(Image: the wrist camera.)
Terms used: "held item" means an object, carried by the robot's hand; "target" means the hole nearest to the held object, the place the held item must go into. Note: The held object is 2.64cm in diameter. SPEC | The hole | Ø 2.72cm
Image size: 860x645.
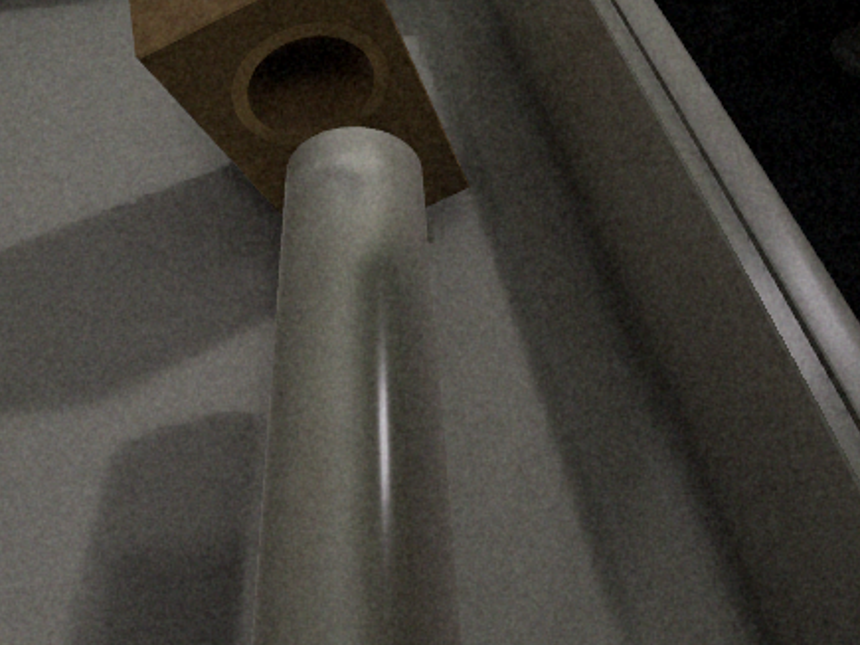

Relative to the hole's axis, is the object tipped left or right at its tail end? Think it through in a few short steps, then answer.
Leading end at (354, 174)
50 mm back along its center line: (356, 417)
If it were straight, that would be at (433, 408)
The difference has a component of 75.7 px left
At about 6.5 px/mm, that's 75.7 / 6.5 = 11.6 mm
Its tail end leans asin(11.6 / 50) = 13° that way, so its leading end points right
So: left
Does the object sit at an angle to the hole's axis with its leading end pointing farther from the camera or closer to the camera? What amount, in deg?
4° farther
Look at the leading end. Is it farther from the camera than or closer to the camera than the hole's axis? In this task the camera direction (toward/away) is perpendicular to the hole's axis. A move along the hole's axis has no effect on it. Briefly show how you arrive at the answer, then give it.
Leading end at (354, 174), hole at (312, 89)
Gap along the axis ≈ 23.6 mm
Pushed straight in, it lands at (327, 94)
Its miss has a component of 9.5 px farther from the camera
Scale that way ≈ 3.49 px/mm
Offset = 9.5 / 3.49 = 2.7 mm
So: farther
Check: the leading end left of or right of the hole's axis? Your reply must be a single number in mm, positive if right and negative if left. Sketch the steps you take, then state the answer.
Leading end at (354, 174), hole at (312, 89)
Gap along the axis ≈ 23.6 mm
Pushed straight in, it lands at (327, 94)
Its miss has a component of 12.8 px right
Scale that way ≈ 4.7 px/mm
Offset = 12.8 / 4.7 = 2.7 mm
So: 2.7
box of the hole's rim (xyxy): [247, 36, 374, 135]
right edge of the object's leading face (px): (421, 165)
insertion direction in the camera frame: [-0.29, -0.77, 0.57]
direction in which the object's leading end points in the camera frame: [-0.05, -0.78, 0.62]
